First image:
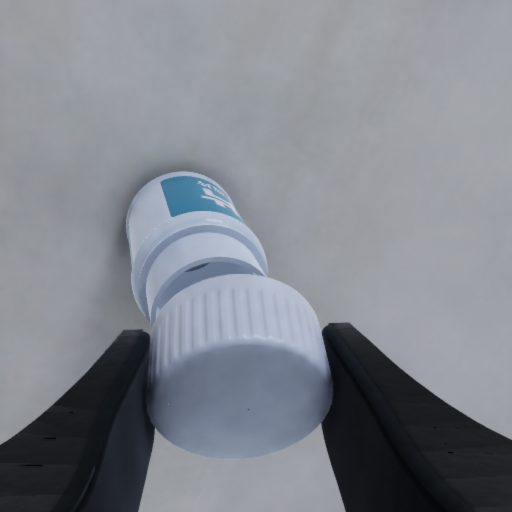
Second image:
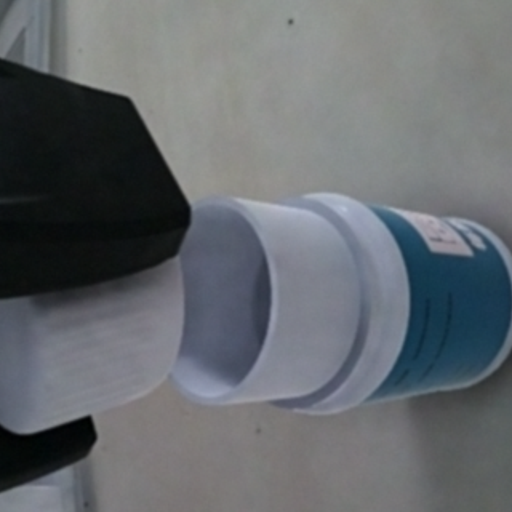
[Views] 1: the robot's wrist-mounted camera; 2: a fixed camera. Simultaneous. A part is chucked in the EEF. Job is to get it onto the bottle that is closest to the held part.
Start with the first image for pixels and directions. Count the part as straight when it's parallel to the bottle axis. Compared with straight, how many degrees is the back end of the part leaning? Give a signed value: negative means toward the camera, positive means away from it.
+11°
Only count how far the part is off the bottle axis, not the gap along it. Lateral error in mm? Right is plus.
2.4 mm
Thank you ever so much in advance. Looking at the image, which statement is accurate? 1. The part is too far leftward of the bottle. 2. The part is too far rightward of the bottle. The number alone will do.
2
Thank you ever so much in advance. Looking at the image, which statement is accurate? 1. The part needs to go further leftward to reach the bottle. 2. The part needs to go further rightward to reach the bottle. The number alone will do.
1
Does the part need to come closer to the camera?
No.
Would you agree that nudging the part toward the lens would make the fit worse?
Yes
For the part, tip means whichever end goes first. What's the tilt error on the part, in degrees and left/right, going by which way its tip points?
12° right
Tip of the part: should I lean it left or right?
Left.
